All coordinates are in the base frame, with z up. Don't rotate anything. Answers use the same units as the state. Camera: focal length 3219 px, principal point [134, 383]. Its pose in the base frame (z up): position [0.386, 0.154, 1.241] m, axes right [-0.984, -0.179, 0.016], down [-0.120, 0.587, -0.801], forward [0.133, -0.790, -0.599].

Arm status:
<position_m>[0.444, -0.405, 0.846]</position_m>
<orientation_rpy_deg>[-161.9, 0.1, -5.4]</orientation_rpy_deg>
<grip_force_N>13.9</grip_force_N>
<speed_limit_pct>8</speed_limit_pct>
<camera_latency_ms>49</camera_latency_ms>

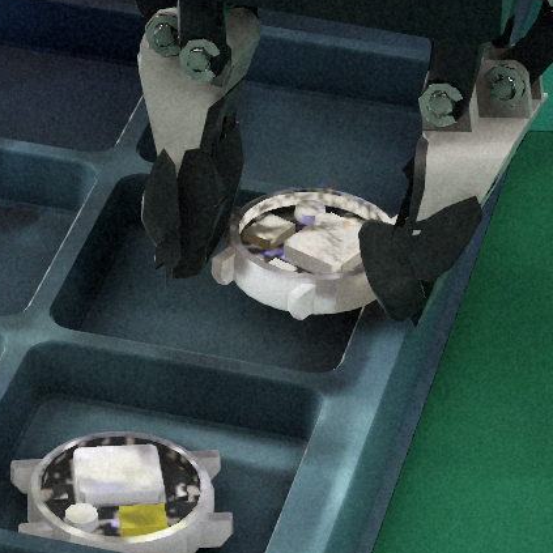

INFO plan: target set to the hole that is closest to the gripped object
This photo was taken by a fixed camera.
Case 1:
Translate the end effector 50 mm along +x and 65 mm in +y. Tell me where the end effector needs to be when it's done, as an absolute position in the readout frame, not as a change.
[0.494, -0.340, 0.846]
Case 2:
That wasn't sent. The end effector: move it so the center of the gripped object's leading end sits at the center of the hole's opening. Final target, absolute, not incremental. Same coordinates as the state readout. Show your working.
Now at [0.444, -0.405, 0.846]
Move by [0.018, 0.000, -0.002]
x: 0.444 + 0.018 = 0.462
y: -0.405 + 0.000 = -0.405
z: 0.846 - 0.002 = 0.844
Answer: [0.462, -0.405, 0.844]
